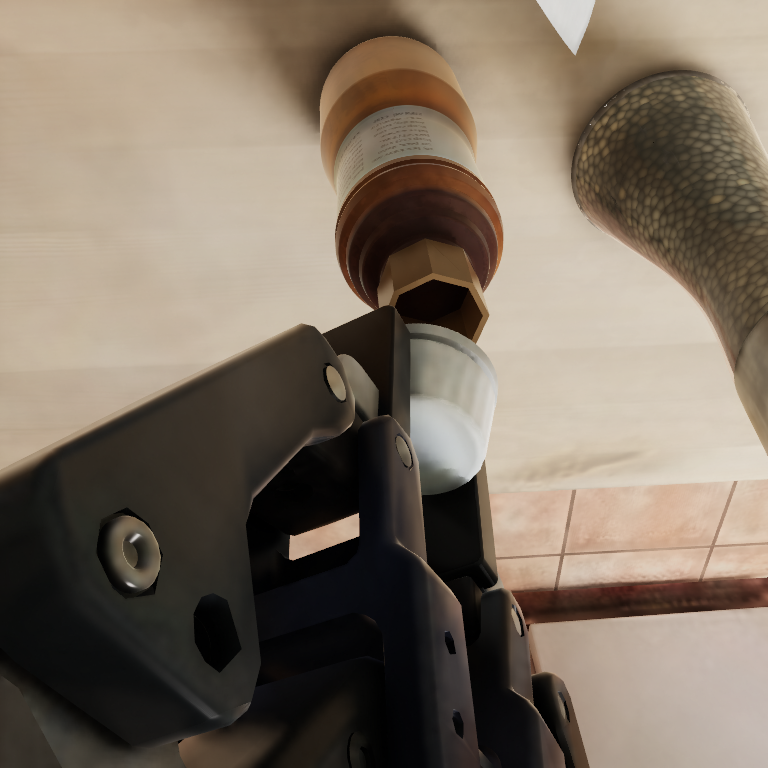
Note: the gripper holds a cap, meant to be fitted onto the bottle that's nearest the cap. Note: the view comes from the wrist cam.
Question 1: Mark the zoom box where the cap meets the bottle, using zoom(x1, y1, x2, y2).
zoom(250, 190, 530, 470)
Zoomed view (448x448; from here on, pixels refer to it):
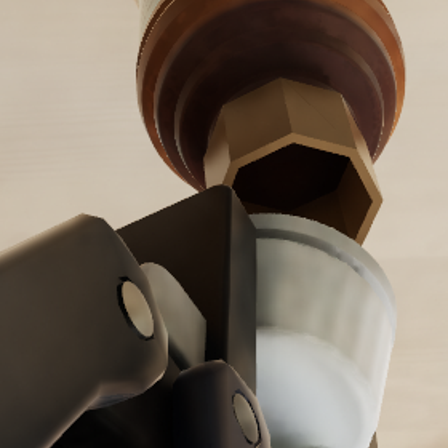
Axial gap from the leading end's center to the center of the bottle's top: 22.4 mm
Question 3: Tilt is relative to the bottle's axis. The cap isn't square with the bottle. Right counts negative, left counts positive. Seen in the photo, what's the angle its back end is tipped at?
14°
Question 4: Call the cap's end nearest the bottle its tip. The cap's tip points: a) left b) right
b
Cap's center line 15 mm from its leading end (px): (261, 388)
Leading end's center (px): (278, 306)
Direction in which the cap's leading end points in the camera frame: [0.17, -0.65, 0.74]
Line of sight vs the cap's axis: 41°
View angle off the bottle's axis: 34°
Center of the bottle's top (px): (296, 209)
